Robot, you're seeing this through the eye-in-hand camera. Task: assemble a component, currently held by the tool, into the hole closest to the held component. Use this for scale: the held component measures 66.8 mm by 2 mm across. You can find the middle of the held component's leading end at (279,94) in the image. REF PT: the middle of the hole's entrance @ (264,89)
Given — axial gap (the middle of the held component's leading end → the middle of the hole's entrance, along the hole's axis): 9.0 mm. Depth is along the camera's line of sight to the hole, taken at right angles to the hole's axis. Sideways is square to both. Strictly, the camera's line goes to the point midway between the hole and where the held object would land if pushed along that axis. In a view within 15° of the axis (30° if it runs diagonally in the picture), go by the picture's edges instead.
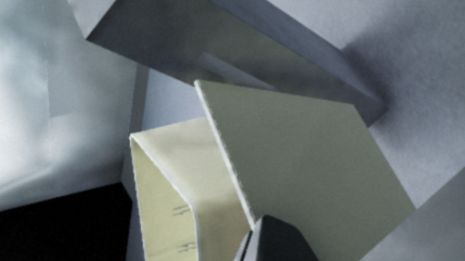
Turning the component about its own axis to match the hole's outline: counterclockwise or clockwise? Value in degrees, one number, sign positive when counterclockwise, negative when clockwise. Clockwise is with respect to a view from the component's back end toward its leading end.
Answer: -18
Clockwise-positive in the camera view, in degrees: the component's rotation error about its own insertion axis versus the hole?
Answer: -18°
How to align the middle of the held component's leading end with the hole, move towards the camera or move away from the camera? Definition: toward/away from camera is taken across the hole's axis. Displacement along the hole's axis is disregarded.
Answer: away
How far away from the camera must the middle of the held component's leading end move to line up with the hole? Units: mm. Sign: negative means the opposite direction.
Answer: 5
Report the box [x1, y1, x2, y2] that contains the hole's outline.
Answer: [194, 51, 319, 118]
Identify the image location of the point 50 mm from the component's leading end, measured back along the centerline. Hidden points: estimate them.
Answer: (341,215)
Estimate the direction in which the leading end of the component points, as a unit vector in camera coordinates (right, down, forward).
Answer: [-0.29, -0.75, 0.59]
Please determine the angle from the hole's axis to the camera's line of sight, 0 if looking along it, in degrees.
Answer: 53°
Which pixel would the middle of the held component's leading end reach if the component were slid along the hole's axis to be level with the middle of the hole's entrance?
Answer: (267,77)
